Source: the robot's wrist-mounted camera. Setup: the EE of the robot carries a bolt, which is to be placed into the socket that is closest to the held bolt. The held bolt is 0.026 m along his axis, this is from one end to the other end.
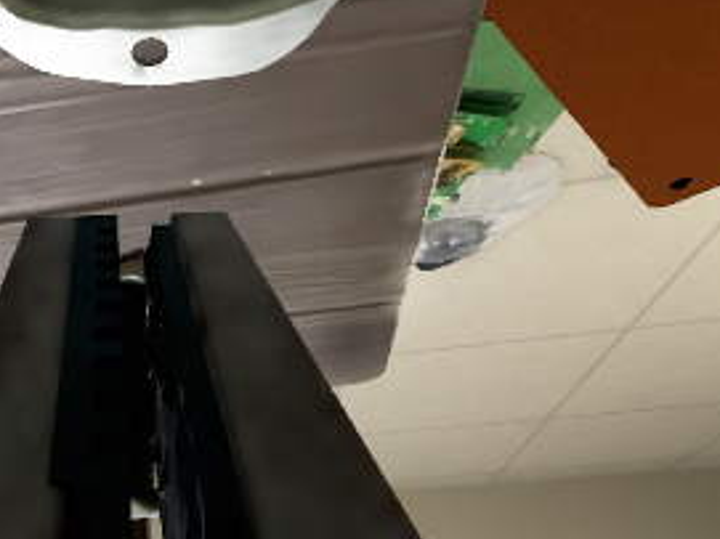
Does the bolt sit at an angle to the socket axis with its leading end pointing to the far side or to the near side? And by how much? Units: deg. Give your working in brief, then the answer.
If it were straight, the bolt would be seen about 60° from end-on
It's seen about 75° from end-on
Its tail end leans 75 - 60 = 15° to the far side, so its leading end points to the near side
Final answer: 15° to the near side
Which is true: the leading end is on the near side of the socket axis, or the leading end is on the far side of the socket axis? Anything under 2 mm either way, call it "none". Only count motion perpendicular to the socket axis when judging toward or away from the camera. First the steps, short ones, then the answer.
Leading end at (127, 278), socket at (149, 52)
Gap along the axis ≈ 26.7 mm
Pushed straight in, it lands at (121, 108)
Its miss has a component of 54.9 px to the far side
Scale that way ≈ 5.7 px/mm
Offset = 54.9 / 5.7 = 9.6 mm
Final answer: Far side
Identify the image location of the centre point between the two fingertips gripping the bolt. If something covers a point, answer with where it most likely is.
(130, 320)
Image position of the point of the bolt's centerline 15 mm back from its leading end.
(132, 410)
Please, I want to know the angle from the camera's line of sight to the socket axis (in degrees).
42
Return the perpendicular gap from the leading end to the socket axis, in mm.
10.4
